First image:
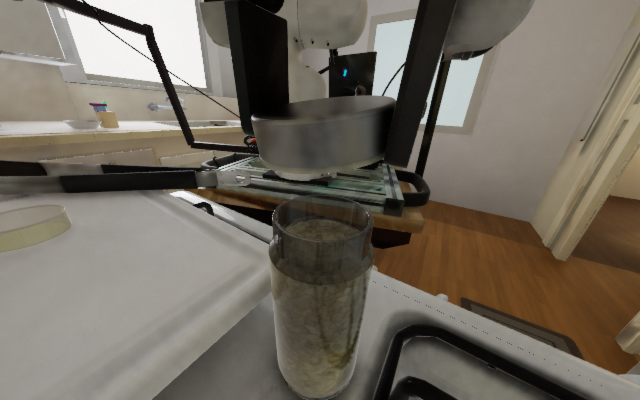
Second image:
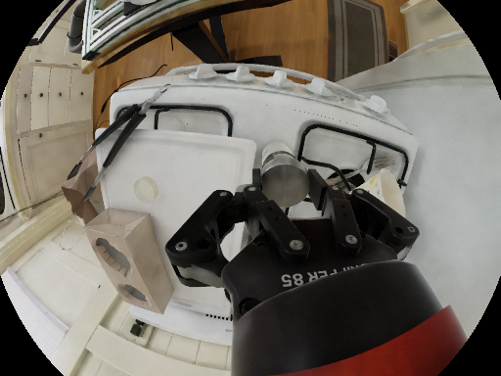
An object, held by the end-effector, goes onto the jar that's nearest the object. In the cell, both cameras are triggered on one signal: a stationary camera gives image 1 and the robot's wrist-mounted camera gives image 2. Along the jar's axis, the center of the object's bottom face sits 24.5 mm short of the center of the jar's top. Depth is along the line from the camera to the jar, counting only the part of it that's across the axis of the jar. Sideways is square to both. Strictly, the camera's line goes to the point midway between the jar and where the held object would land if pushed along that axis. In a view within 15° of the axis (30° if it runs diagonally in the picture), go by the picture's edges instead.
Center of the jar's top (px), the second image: [282, 173]
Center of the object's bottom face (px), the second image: [284, 179]
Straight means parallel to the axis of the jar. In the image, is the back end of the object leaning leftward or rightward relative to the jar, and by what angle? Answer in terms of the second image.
Leftward, 7°
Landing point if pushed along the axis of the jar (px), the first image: [322, 210]
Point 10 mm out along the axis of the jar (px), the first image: [324, 189]
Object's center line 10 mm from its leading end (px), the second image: [284, 185]
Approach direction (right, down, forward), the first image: [-0.03, 0.91, 0.41]
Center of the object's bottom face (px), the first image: [325, 147]
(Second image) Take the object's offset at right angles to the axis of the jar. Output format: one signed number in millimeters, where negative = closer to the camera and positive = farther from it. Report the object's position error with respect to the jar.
-2.3
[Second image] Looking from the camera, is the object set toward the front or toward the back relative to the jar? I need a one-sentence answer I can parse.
It is set toward the front.
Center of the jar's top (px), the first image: [322, 213]
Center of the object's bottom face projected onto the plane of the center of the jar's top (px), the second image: [281, 171]
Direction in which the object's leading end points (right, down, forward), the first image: [0.10, 0.85, 0.52]
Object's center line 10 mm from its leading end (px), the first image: [322, 117]
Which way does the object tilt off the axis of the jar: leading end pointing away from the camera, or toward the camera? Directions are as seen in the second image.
Toward
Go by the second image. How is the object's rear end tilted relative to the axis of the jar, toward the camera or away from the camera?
Away
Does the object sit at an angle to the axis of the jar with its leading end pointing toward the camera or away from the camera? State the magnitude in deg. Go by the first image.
Away, 7°
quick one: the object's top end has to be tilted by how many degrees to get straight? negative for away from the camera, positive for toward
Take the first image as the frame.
-7°
